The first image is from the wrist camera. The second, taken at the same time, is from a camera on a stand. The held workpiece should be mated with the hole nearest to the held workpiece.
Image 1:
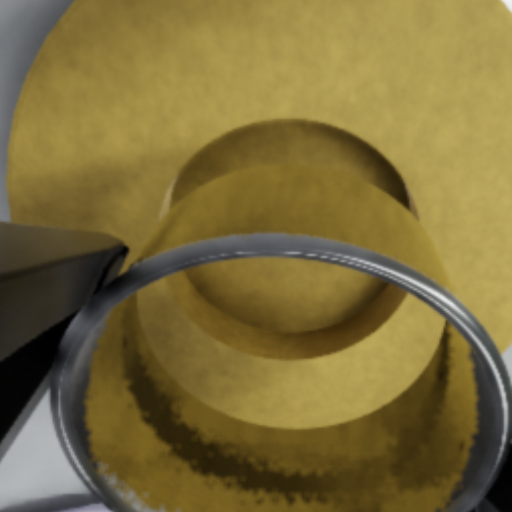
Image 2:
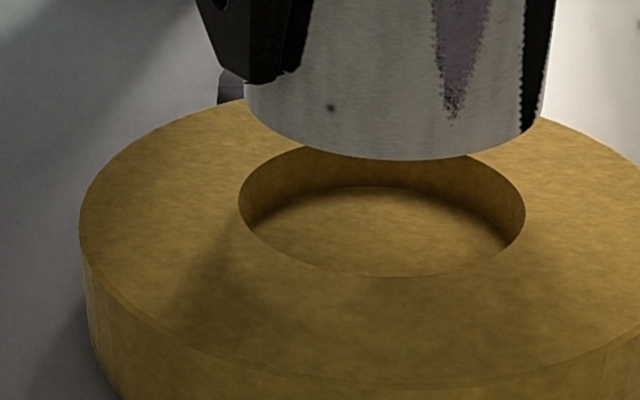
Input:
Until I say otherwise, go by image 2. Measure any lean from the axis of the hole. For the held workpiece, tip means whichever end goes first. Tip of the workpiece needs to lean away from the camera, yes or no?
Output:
No

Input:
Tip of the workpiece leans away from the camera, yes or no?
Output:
Yes

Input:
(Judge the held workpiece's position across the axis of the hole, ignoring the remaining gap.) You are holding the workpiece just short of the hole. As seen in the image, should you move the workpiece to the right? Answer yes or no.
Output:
No

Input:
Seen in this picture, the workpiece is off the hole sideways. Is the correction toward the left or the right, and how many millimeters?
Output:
Toward the left, 1 mm
